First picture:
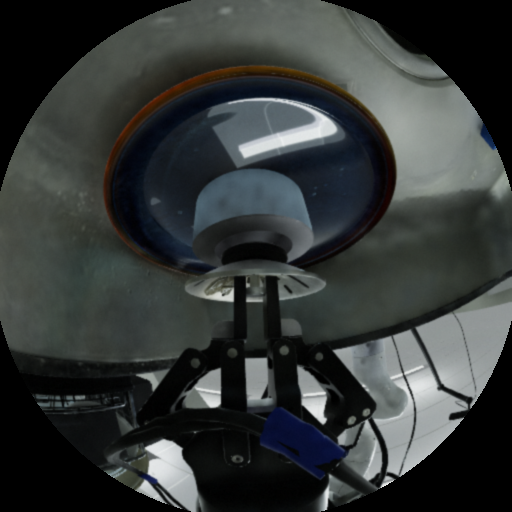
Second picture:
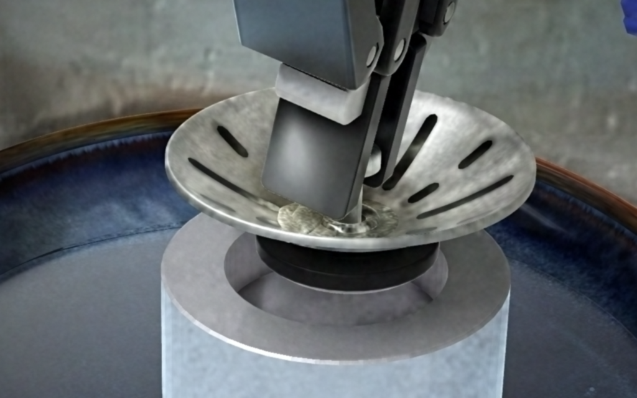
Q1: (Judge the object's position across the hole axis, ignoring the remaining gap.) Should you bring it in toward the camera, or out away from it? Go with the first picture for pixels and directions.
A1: Out away from it
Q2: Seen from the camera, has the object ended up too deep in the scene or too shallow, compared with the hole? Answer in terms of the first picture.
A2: Too shallow
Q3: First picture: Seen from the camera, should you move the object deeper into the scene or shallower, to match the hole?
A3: Deeper
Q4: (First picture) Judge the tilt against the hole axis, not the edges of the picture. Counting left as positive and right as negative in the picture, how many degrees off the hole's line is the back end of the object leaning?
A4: 3.2°
